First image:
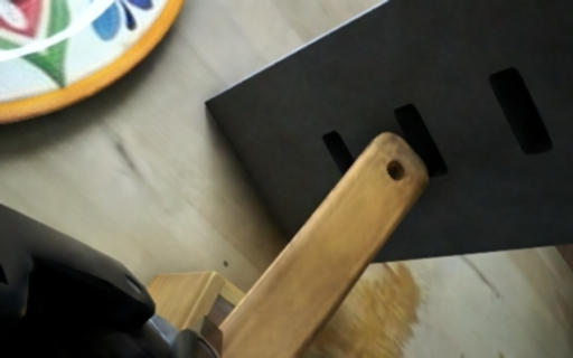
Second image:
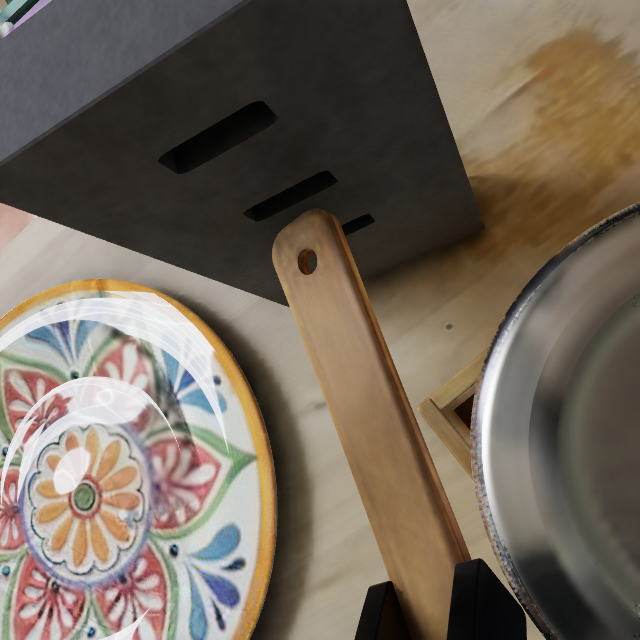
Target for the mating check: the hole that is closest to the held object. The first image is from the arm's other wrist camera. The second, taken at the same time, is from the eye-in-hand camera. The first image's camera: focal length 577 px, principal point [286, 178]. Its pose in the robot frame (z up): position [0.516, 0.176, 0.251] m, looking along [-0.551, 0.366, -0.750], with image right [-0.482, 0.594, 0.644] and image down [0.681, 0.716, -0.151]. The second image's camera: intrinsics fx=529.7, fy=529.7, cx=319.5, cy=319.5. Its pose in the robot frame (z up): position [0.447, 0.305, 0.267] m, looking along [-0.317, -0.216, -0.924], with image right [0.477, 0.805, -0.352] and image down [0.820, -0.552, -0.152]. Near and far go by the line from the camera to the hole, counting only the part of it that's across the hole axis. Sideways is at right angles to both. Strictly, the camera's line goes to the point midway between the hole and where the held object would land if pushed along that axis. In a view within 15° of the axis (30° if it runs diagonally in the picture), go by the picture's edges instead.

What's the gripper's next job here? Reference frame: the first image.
Tilt the held object's back end 4.3° left, pivoting on its leading end. Roll it 15.3° clockwise, as seen from its back end. Then slide it straight in.
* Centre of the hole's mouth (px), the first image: [420, 141]
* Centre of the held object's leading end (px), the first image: [408, 152]
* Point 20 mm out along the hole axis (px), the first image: [396, 166]
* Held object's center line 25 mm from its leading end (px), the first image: [379, 188]
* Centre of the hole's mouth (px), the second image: [289, 197]
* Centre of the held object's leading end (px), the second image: [297, 223]
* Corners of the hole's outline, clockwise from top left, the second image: [240, 212], [326, 168], [339, 182], [257, 223]
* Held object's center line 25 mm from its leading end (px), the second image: [322, 289]
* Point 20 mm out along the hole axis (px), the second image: [306, 251]
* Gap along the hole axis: 9.3 mm
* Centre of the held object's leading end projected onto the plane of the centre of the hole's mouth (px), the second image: [289, 198]
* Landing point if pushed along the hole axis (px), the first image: [419, 141]
